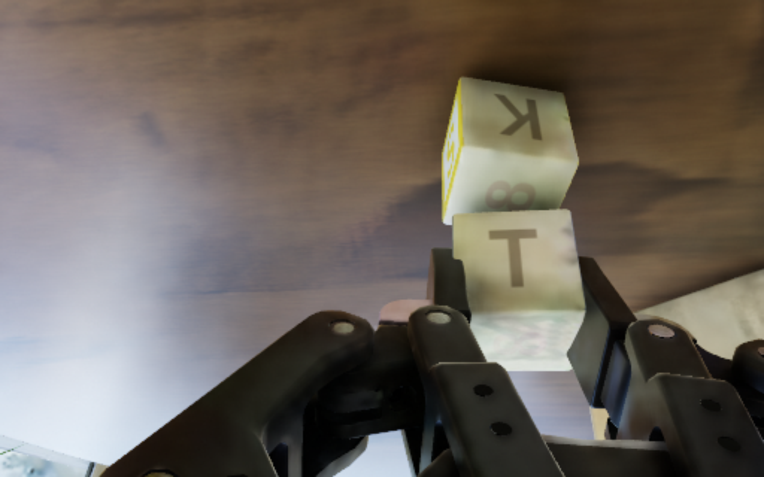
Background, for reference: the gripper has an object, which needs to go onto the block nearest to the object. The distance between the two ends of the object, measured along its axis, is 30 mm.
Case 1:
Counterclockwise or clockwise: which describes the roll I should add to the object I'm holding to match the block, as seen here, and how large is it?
Clockwise, 13°.

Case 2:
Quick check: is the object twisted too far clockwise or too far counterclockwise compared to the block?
counterclockwise

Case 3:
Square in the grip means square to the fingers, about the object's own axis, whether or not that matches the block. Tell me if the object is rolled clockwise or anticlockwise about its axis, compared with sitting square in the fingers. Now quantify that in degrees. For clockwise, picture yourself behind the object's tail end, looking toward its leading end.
9 degrees anticlockwise

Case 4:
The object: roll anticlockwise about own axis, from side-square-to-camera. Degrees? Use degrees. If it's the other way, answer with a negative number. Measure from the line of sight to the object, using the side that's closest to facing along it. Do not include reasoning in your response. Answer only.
-5

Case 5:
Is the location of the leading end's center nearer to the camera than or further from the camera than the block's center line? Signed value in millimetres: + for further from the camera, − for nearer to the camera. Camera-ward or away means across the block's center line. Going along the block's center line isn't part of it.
16.2

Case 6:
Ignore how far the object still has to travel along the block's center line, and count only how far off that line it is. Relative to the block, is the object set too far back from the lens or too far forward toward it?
Too far back from the lens, 16.2 mm.

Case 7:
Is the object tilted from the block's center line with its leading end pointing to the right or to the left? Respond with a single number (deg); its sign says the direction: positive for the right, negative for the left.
0

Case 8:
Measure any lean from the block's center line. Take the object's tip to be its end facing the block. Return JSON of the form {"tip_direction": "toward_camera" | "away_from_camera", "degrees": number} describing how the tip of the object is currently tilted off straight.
{"tip_direction": "toward_camera", "degrees": 4}

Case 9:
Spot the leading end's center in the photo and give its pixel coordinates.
(508, 245)

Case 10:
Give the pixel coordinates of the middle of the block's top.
(507, 196)

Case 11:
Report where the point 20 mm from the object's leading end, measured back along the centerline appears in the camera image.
(513, 307)

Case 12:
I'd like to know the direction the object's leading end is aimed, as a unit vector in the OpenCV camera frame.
[0.05, -0.78, 0.62]

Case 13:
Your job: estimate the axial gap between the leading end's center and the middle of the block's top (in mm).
2.7

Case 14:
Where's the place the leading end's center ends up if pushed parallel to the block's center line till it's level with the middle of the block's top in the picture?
(508, 238)

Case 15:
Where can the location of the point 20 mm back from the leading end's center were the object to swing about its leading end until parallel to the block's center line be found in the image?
(512, 304)
